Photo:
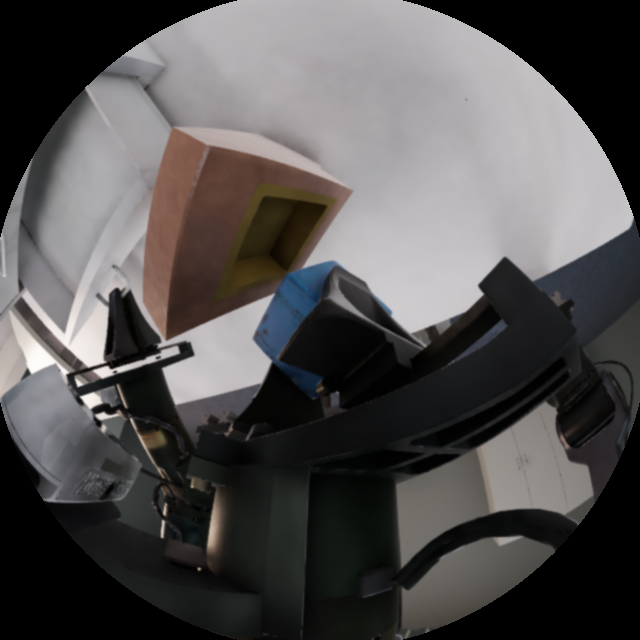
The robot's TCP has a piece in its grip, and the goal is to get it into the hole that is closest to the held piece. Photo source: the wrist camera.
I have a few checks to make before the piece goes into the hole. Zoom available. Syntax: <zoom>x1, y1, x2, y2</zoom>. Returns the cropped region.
<zoom>140, 140, 380, 380</zoom>
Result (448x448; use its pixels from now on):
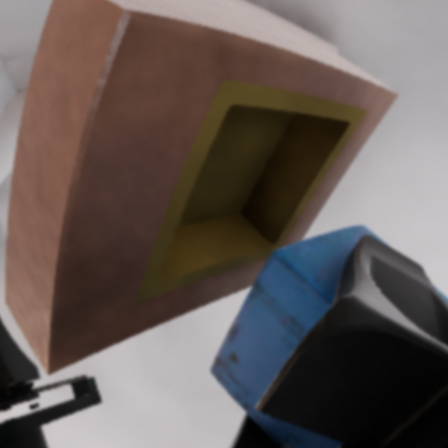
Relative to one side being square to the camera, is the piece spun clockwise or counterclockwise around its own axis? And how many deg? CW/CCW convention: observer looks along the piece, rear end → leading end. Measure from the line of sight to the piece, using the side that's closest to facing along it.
Counterclockwise, 35.3°
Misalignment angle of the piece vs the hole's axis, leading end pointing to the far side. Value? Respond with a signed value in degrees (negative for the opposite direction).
0.4
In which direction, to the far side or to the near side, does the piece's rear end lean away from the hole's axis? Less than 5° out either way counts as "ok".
ok
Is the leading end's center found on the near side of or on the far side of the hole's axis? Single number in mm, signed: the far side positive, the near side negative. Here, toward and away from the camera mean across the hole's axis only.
21.8
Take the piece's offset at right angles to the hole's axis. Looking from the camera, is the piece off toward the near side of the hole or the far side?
Far side
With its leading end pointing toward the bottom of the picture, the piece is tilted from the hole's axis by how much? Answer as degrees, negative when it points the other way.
1.3
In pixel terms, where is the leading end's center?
(286, 292)
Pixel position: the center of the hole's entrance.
(258, 193)
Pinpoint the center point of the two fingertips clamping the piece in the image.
(334, 322)
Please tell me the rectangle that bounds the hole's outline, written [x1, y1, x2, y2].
[155, 103, 351, 284]
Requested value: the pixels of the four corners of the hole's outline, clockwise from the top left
(231, 103), (351, 122), (274, 246), (155, 284)
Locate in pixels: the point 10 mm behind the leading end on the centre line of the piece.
(309, 313)
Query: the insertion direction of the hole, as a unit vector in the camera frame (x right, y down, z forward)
[-0.71, -0.69, 0.13]
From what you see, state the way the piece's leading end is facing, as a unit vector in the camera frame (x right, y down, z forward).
[-0.72, -0.68, 0.14]
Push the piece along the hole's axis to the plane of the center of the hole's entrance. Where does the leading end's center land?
(245, 252)
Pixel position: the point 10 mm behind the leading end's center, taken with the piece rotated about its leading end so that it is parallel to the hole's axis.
(309, 314)
